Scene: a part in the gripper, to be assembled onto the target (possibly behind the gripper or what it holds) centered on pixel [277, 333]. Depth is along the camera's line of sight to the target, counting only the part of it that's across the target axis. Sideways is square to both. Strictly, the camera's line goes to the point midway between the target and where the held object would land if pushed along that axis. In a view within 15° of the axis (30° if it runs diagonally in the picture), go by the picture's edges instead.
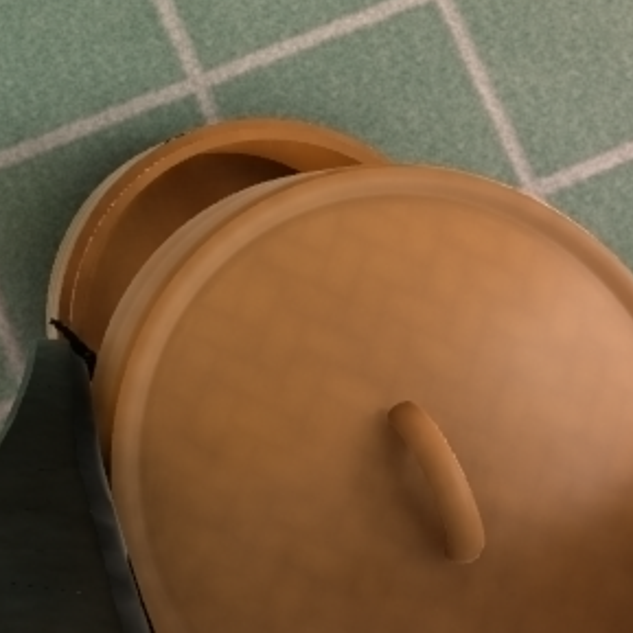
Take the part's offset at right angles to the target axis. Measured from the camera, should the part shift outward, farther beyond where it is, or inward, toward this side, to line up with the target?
Inward
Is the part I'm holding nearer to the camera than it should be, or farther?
It's farther than it should be.
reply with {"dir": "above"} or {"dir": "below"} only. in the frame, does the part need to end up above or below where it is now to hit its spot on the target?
{"dir": "above"}
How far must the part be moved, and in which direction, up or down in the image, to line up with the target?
8 mm up
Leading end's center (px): (347, 431)
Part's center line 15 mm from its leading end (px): (403, 464)
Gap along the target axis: 19 mm
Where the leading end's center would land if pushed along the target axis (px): (291, 400)
